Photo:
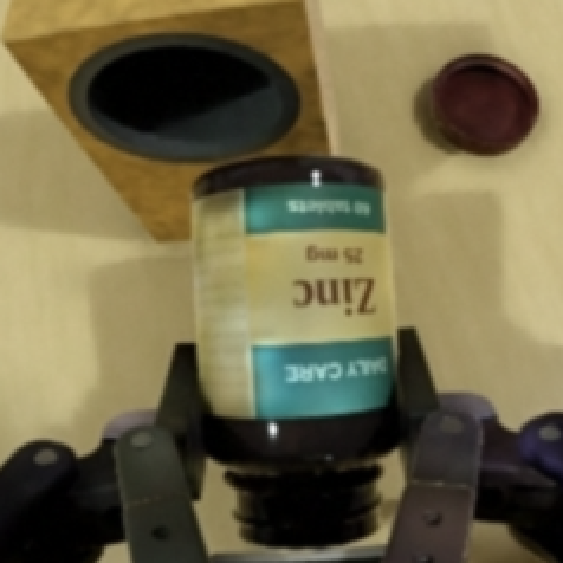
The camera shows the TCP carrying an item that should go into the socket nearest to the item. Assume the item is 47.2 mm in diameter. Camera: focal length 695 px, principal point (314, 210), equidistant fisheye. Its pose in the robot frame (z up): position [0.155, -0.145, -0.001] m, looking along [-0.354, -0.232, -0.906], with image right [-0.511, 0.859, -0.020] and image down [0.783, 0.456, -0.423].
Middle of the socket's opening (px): (183, 107)
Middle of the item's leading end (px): (287, 175)
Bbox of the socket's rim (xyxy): [86, 45, 281, 155]
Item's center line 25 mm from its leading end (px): (293, 278)
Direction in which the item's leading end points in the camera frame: [-0.06, -0.98, 0.16]
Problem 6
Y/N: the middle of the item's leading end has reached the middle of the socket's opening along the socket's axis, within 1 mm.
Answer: No
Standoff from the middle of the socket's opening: 14.5 mm
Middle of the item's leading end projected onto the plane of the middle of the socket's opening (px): (286, 124)
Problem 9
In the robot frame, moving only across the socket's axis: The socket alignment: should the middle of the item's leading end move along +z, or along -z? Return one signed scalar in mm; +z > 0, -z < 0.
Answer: +10.4
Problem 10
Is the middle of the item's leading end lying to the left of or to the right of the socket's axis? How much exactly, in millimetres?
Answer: Right, 25.6 mm
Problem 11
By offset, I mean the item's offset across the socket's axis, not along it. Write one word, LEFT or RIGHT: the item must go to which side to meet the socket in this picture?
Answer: LEFT
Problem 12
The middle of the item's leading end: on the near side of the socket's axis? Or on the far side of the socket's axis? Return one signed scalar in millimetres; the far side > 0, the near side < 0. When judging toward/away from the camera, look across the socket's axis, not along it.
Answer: +7.1
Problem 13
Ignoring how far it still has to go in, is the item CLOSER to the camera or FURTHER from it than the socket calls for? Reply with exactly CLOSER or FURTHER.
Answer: FURTHER
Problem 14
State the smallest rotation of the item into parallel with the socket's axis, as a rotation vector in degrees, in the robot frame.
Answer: [8, -13, -1]
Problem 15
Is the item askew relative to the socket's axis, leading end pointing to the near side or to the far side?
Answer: Near side
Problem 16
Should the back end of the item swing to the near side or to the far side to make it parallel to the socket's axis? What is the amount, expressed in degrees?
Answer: Near side, 15.3 degrees
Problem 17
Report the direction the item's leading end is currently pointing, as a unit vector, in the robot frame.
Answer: [-0.80, -0.54, 0.27]
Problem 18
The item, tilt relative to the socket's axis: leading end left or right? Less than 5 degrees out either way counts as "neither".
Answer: neither
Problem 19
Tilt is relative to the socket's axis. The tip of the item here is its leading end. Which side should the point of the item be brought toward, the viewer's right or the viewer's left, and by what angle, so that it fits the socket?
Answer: The viewer's right, 3.1°
